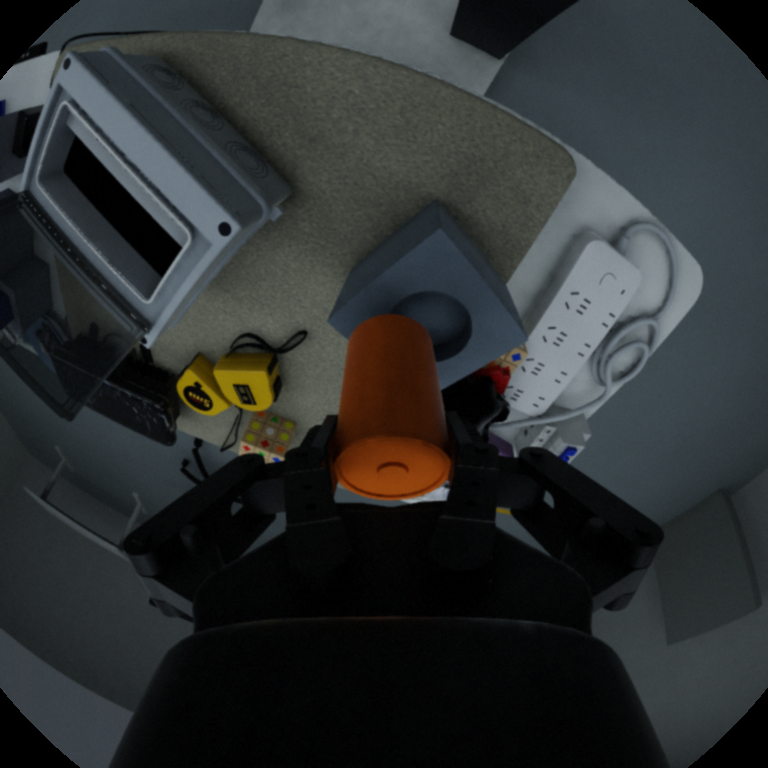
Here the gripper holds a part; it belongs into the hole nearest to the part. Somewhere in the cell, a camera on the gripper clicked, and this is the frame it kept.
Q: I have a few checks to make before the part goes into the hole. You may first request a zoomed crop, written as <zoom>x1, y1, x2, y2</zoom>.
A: <zoom>190, 260, 520, 590</zoom>
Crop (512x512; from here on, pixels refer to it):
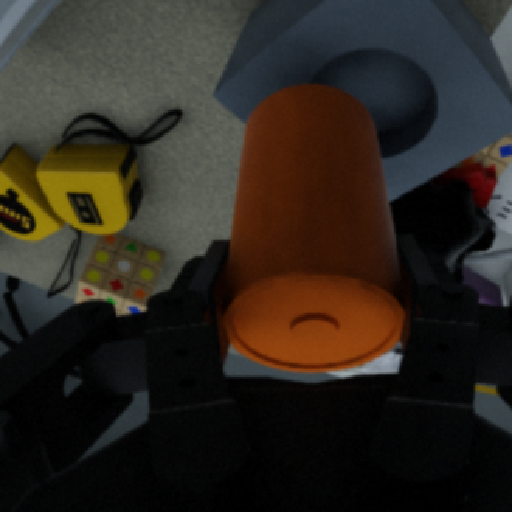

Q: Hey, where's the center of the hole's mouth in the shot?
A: (371, 107)

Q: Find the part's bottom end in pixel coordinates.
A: (310, 139)

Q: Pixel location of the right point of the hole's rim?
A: (437, 113)

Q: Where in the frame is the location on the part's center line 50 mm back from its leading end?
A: (312, 242)

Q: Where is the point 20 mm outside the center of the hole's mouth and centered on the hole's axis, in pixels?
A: (371, 138)

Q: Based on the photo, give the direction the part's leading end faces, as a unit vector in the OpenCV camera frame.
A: [0.00, -0.68, 0.73]

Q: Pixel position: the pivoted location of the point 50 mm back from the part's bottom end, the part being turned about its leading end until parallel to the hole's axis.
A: (294, 242)

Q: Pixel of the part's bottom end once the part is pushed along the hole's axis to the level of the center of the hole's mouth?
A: (315, 107)

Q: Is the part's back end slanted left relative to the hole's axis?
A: No

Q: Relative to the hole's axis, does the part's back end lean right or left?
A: Right

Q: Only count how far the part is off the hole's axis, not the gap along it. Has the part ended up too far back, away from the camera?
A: Yes

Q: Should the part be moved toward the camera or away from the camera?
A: toward the camera

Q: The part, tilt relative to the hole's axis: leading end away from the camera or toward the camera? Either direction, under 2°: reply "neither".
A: neither

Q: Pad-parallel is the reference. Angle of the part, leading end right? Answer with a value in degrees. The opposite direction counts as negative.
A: 0
